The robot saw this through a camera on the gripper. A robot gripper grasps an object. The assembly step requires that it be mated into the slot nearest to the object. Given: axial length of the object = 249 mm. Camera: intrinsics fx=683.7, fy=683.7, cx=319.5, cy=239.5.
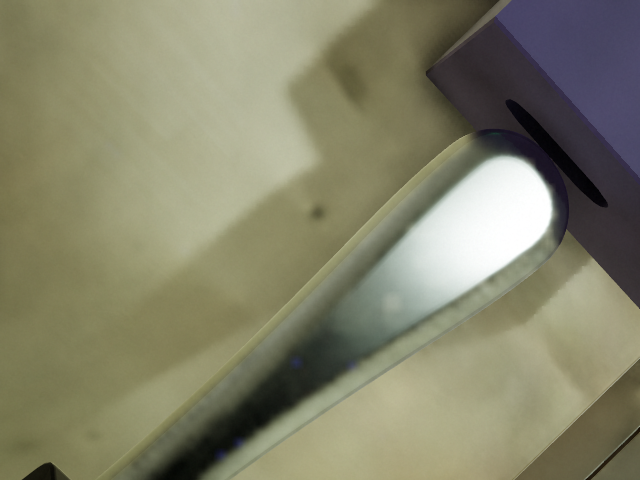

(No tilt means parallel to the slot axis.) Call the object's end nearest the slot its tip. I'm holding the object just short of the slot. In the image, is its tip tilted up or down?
Down
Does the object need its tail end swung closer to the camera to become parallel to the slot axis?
no
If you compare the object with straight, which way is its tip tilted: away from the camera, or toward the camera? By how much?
Away from the camera, 11 degrees
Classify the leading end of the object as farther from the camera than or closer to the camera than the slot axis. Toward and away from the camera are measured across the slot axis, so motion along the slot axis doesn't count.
closer
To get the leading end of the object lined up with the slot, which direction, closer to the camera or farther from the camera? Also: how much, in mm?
3.7 mm farther
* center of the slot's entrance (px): (556, 154)
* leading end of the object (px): (549, 162)
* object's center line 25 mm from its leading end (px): (439, 251)
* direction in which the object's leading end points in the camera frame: [0.77, -0.60, 0.20]
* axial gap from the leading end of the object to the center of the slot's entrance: 3.1 mm
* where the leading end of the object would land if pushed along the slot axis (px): (562, 149)
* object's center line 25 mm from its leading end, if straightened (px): (443, 265)
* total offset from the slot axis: 3.7 mm
